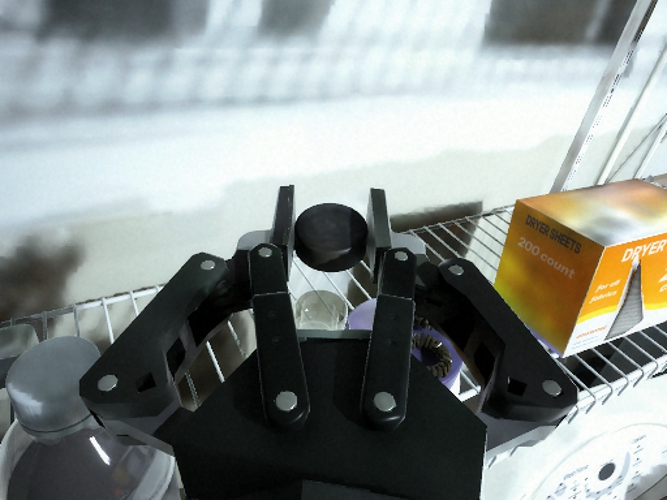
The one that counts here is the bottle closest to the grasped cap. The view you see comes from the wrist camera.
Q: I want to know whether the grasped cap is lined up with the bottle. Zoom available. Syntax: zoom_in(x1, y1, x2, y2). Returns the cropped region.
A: zoom_in(220, 180, 400, 360)
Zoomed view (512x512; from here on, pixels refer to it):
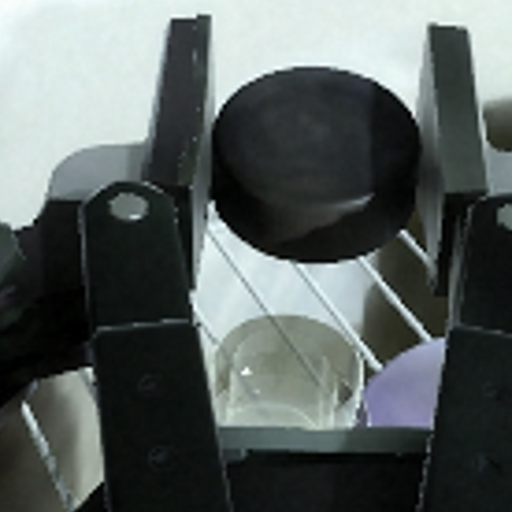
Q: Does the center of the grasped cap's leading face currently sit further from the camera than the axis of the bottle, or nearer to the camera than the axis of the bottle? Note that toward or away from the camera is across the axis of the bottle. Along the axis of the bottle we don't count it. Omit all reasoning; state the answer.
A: Further
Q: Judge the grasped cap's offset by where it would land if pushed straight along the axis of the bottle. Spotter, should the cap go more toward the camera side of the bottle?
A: Yes
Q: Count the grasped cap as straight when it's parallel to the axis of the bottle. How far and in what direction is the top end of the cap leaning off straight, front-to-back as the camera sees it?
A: 10.2° toward the camera
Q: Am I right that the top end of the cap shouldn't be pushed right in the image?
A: No
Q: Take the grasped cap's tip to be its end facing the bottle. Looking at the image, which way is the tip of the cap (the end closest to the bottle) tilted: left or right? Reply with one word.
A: right
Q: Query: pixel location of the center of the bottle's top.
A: (289, 360)
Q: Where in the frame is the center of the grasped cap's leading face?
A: (313, 187)
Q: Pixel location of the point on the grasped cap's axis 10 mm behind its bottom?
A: (316, 138)
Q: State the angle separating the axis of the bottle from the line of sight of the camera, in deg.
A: 46.6 degrees
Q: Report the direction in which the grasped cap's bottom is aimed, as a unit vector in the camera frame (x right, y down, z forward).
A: [-0.04, 0.69, 0.72]
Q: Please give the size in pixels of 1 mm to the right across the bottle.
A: 6.2
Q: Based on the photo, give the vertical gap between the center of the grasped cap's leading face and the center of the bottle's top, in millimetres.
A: 33.2 mm
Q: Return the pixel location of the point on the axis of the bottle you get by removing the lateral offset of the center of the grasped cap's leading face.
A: (312, 195)
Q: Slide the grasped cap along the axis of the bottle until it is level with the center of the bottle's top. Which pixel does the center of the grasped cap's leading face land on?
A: (290, 352)
